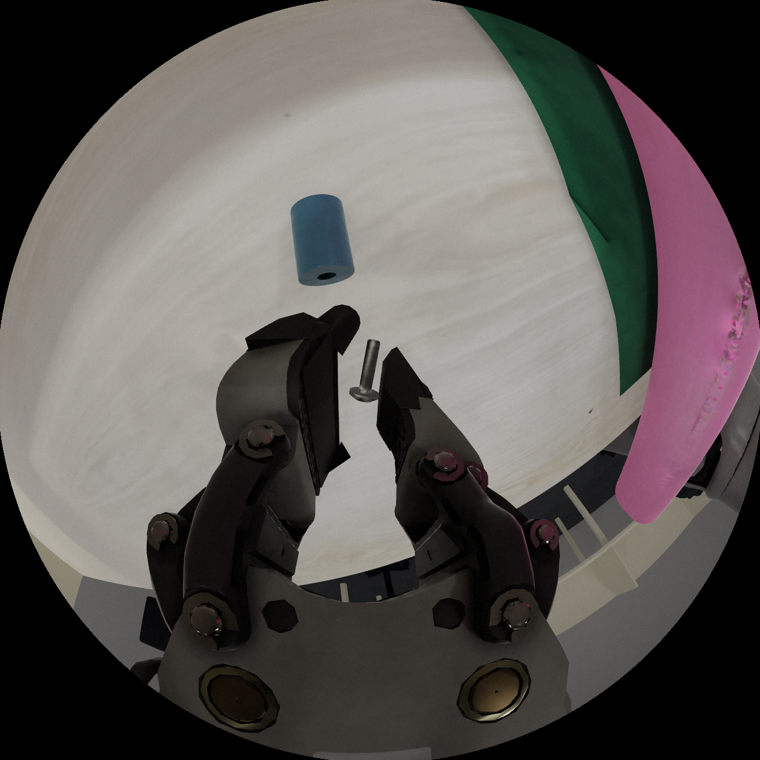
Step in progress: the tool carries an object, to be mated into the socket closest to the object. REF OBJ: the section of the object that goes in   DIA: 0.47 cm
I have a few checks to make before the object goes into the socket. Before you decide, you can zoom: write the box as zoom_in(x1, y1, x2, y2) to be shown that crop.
zoom_in(240, 230, 440, 430)
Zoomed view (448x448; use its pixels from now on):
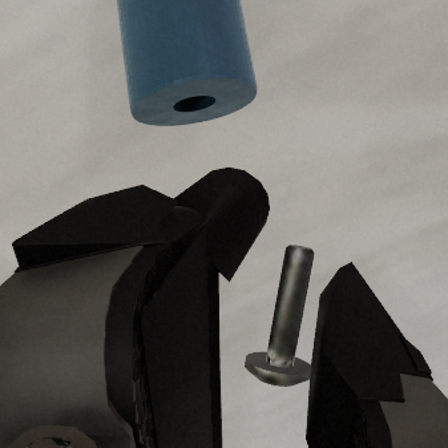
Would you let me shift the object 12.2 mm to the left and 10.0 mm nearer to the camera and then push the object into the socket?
No. Swing the object's back end 21° to the right and 12° nearer to the camera, pivoting on its leading end. Then make that move, and push it straight in.
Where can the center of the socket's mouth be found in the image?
(194, 104)
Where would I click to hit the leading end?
(300, 247)
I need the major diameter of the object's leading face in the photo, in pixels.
30
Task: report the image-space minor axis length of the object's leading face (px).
3
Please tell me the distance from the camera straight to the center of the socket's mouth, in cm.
9.1 cm
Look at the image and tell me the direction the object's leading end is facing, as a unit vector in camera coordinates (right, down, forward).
[0.19, -0.95, -0.24]
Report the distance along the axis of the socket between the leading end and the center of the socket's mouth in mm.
23.8 mm
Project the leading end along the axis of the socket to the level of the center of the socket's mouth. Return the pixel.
(273, 109)
